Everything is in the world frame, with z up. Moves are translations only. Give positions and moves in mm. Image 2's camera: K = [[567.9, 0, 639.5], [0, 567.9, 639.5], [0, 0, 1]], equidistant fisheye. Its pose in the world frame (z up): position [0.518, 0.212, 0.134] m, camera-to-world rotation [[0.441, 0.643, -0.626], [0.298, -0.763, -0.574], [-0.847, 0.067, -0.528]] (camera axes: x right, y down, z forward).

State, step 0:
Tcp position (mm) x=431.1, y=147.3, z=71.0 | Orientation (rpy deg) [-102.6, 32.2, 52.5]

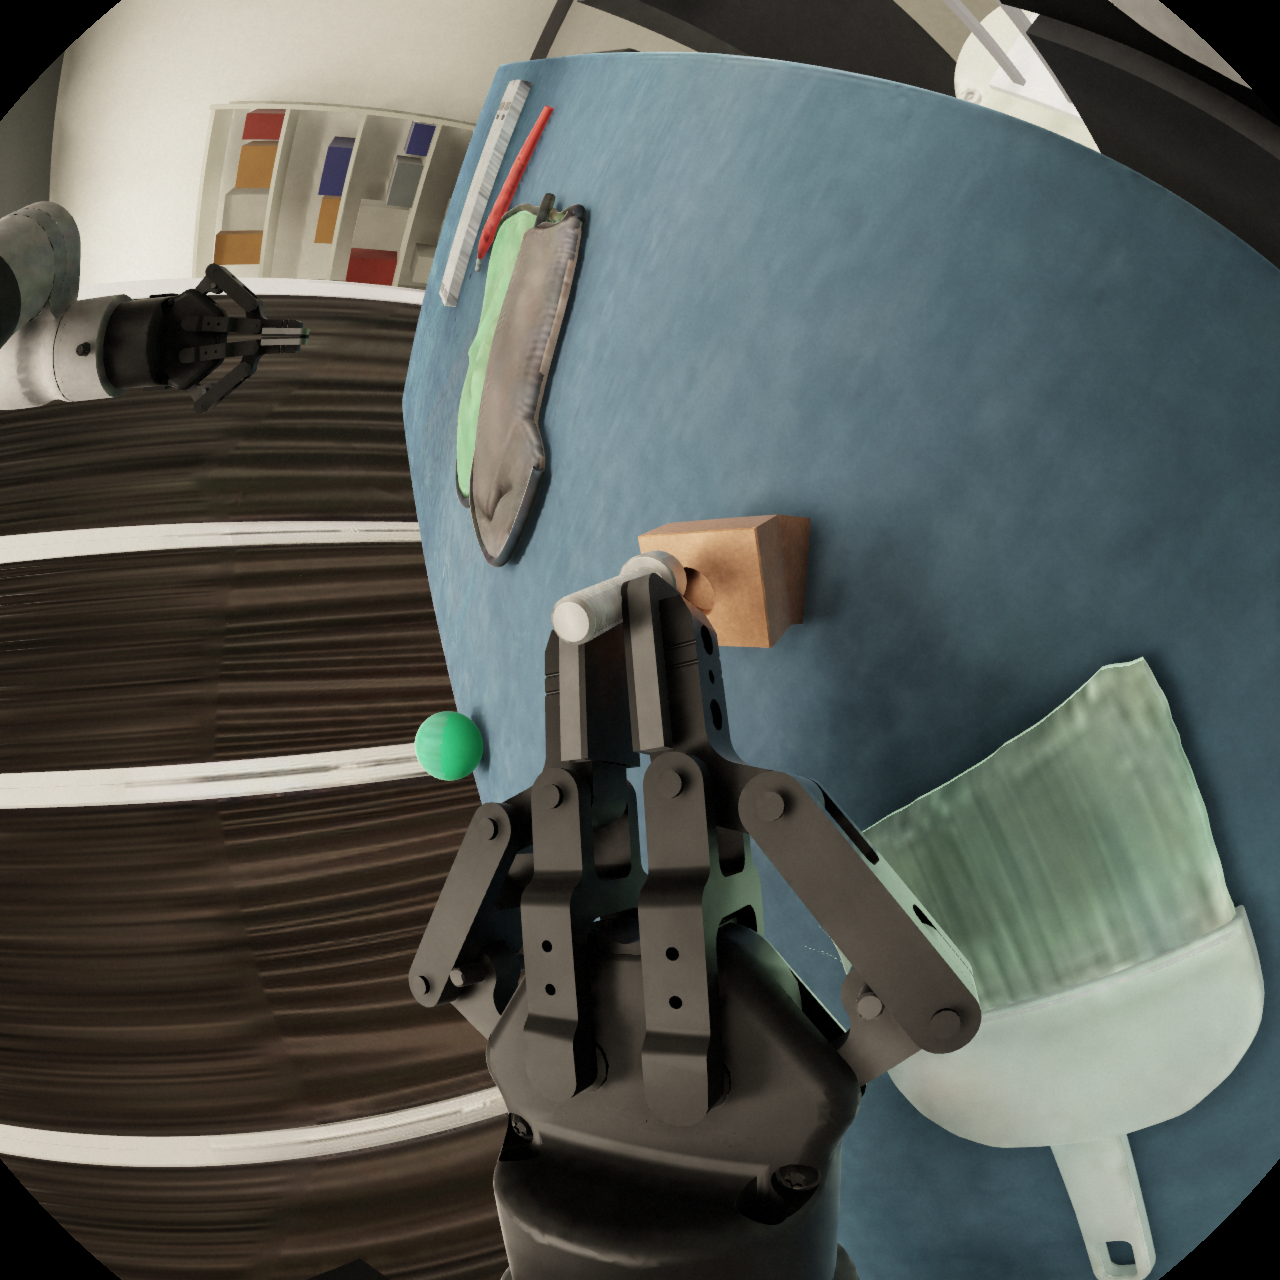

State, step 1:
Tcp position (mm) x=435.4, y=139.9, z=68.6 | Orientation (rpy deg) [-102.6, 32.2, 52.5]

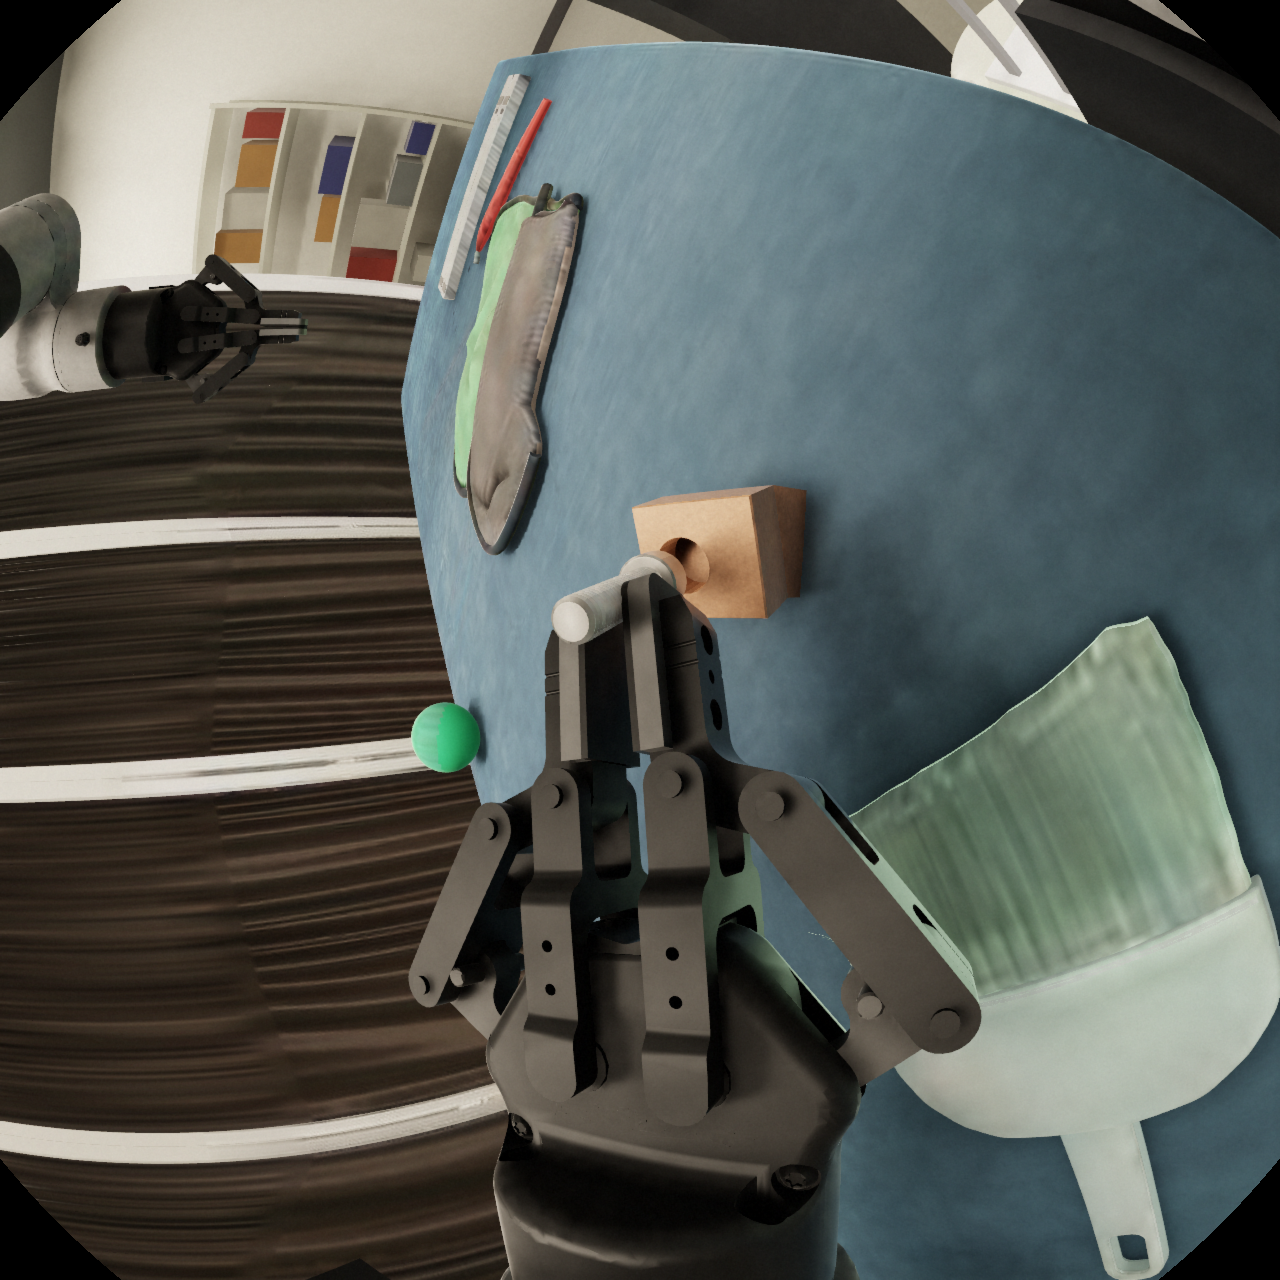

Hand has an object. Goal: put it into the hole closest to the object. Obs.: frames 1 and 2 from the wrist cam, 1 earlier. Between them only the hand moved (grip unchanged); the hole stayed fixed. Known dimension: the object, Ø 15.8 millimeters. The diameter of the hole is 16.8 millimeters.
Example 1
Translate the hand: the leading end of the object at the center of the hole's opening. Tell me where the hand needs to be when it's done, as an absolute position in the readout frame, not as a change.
x=428.0, y=139.4, z=56.1
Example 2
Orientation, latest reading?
[-102.6, 32.2, 52.5]
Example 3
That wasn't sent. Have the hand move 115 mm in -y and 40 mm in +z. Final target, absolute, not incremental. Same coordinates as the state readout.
x=435.4, y=24.9, z=108.6
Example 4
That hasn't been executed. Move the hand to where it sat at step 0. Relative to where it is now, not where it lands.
x=-4.3, y=7.4, z=2.4
